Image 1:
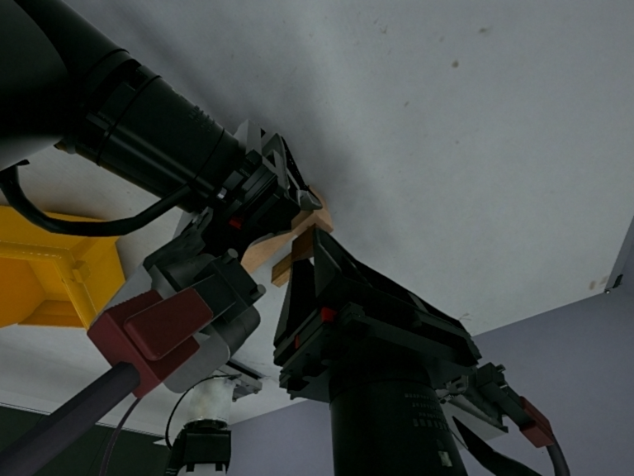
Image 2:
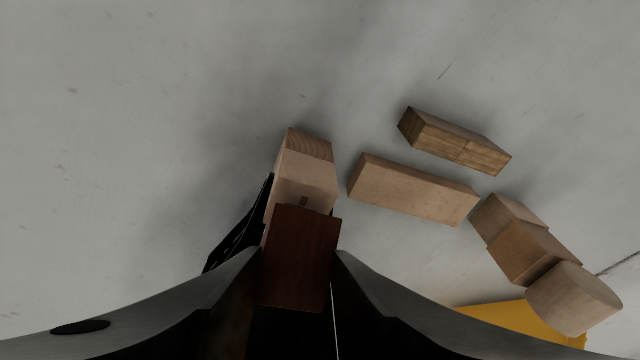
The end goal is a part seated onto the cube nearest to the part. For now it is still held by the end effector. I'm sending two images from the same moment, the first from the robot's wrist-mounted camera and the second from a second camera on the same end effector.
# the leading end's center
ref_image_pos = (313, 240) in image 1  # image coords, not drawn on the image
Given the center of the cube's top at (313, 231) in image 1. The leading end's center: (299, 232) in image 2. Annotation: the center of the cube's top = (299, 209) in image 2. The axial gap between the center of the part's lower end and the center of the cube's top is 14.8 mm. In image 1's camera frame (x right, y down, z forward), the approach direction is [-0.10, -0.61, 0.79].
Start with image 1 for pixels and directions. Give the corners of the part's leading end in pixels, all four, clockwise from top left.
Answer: (291, 240), (315, 222), (335, 240), (312, 256)

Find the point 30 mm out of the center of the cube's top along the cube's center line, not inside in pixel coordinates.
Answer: (316, 251)

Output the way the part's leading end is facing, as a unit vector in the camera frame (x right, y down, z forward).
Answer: [-0.05, -0.61, 0.79]

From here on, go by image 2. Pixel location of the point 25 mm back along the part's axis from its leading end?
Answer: (299, 283)

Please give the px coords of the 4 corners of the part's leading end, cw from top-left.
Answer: (275, 201), (342, 218), (319, 257), (258, 245)

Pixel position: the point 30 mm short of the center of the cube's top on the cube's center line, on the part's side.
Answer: (297, 258)

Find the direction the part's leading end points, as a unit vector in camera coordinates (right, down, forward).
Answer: [-0.06, -0.59, 0.81]

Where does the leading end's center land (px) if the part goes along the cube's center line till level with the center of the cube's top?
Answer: (300, 210)

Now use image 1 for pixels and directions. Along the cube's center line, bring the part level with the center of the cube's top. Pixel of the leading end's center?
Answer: (312, 231)

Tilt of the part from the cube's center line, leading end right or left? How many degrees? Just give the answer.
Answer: right, 3°

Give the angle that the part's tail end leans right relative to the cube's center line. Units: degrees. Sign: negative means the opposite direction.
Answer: -3

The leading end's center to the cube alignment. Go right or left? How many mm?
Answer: right, 1 mm

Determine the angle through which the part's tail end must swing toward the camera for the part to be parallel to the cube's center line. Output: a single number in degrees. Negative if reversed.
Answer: -1
